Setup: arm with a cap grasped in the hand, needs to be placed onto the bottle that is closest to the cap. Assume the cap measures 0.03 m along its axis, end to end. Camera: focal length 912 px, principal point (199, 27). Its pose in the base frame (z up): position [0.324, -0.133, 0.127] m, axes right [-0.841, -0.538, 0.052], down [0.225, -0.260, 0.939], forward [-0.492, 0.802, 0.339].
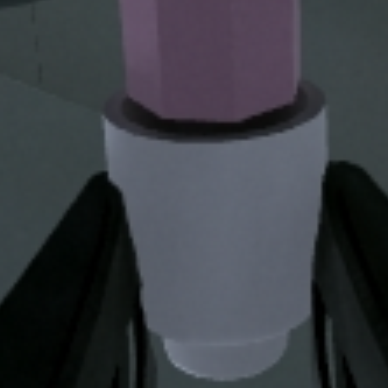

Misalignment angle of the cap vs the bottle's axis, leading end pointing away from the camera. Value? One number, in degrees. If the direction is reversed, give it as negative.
5

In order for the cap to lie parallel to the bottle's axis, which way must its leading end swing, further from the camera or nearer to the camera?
nearer

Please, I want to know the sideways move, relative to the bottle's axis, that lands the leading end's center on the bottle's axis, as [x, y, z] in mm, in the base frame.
[-0.2, -0.1, 0.0]

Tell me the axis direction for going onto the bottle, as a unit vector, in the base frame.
[0.00, 0.00, -1.00]

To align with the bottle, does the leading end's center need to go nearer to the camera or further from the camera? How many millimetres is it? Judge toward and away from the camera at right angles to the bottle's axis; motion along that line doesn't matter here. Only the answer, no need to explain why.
0.0 mm

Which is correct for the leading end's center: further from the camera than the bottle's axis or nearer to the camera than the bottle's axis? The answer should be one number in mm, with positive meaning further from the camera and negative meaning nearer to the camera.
0.0

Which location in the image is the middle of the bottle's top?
(215, 85)

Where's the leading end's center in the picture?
(214, 100)

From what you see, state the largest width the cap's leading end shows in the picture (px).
223 px

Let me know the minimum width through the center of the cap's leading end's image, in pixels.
74 px

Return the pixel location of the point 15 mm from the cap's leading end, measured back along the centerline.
(220, 229)

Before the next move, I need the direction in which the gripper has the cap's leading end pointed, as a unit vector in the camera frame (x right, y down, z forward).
[-0.05, -0.97, -0.25]

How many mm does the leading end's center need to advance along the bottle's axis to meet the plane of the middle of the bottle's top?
1.8 mm

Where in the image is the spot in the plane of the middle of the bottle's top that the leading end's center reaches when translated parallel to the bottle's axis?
(213, 85)

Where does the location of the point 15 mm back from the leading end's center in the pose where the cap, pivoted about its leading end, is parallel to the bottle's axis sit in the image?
(220, 223)
